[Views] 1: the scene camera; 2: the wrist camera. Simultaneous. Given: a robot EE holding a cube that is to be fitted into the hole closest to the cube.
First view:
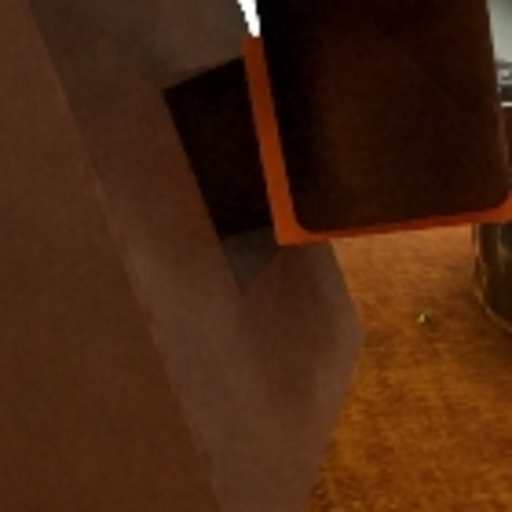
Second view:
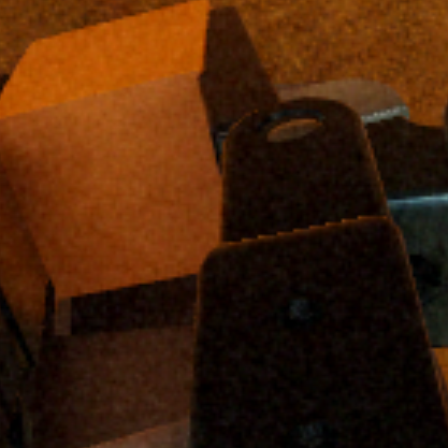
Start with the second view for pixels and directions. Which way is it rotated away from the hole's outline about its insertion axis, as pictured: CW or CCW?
CW

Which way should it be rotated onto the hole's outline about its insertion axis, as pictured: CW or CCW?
CCW

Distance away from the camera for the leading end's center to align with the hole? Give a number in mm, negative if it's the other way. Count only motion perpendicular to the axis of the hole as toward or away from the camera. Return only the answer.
1.9

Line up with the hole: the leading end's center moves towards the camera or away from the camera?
Away

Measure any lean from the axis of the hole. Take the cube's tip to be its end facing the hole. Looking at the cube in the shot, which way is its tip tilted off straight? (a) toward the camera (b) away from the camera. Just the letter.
a

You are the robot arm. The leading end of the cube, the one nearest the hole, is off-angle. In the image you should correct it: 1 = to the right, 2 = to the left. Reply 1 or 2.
2

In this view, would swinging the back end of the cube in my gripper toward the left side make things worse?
Yes
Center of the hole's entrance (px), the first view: (242, 159)
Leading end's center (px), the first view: (273, 136)
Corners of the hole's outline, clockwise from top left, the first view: (156, 77), (244, 55), (305, 217), (241, 297)
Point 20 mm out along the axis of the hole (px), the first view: (379, 116)
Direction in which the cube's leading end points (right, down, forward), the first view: [-0.93, 0.16, 0.33]
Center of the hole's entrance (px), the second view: (161, 249)
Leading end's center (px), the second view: (162, 226)
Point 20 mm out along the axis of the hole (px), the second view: (152, 130)
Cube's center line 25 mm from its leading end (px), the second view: (105, 55)
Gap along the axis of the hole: 5.8 mm
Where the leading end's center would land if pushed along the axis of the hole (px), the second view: (164, 258)
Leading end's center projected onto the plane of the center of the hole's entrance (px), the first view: (237, 147)
